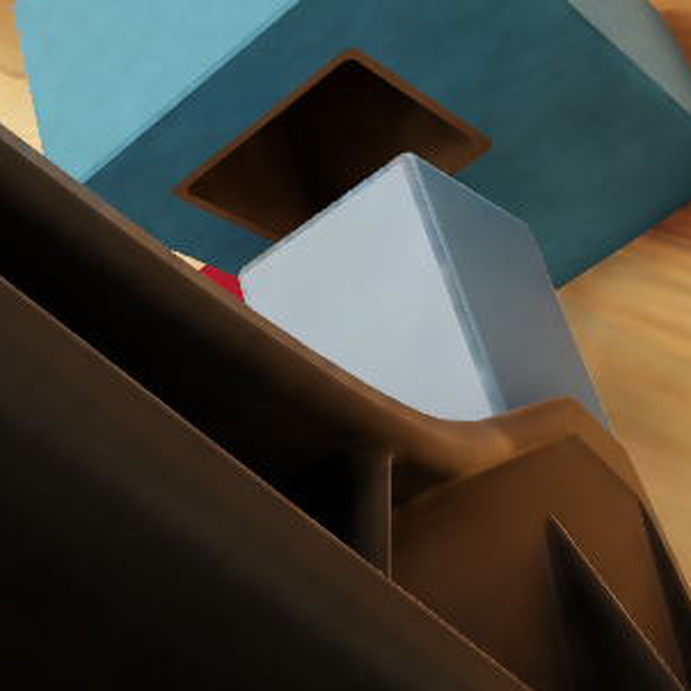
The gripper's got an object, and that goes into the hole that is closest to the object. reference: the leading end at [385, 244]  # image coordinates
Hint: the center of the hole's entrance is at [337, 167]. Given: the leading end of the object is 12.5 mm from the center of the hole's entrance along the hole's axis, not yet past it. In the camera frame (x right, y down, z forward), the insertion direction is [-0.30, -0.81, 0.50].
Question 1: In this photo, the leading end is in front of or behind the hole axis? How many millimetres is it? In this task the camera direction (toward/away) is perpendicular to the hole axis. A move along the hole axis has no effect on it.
2.0 mm behind
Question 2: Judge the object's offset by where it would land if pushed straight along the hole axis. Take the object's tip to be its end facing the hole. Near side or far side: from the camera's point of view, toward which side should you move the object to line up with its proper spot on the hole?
Near side
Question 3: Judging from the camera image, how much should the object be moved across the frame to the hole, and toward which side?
2.4 mm toward the left
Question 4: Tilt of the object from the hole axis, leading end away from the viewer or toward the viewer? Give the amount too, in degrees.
1° toward
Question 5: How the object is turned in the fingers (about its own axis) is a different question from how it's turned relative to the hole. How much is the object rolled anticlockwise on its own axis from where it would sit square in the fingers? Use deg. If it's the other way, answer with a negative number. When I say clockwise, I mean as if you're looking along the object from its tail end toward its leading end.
1
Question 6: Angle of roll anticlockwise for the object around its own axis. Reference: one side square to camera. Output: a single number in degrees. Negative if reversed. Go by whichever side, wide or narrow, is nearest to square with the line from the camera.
28
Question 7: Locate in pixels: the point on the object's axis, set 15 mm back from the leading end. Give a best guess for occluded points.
[419, 344]
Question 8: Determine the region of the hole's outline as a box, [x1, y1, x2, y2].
[182, 56, 483, 259]
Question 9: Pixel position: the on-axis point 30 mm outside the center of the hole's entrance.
[406, 359]
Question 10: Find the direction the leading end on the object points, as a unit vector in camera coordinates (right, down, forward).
[-0.28, -0.82, 0.49]
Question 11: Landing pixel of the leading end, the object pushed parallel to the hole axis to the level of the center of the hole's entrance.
[358, 169]
